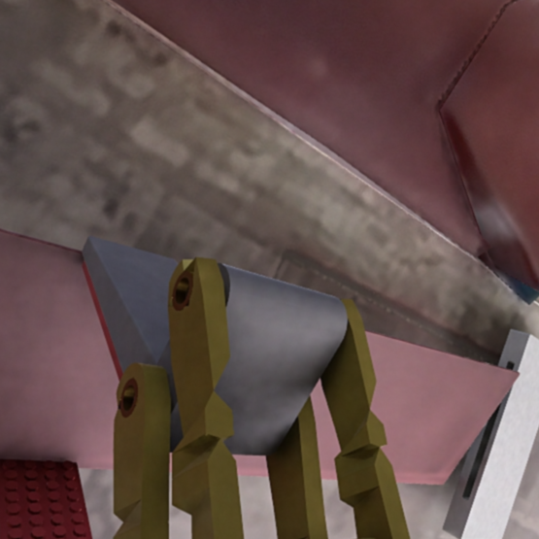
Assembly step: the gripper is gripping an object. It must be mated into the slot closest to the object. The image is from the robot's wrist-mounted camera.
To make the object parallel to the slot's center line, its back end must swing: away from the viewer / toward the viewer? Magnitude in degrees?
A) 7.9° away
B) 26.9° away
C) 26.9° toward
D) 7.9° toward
D
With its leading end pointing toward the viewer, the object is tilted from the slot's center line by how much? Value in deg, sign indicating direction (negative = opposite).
7.9
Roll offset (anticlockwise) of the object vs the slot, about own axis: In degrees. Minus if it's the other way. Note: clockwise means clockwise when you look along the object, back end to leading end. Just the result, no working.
-21.5
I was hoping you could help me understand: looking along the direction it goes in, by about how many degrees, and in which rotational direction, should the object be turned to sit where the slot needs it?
21.5° counterclockwise
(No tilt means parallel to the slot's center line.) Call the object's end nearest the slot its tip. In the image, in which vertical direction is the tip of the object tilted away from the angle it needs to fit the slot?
Up
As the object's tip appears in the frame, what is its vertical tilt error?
Tip tilted up
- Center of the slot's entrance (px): (488, 429)
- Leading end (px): (480, 430)
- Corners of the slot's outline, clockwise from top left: (508, 360), (515, 362), (468, 500), (462, 497)
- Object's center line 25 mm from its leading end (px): (447, 425)
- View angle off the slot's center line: 26.2°
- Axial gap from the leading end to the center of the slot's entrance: 9 mm
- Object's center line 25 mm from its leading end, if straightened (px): (455, 422)
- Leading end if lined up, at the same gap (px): (480, 426)
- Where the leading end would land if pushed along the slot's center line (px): (488, 432)
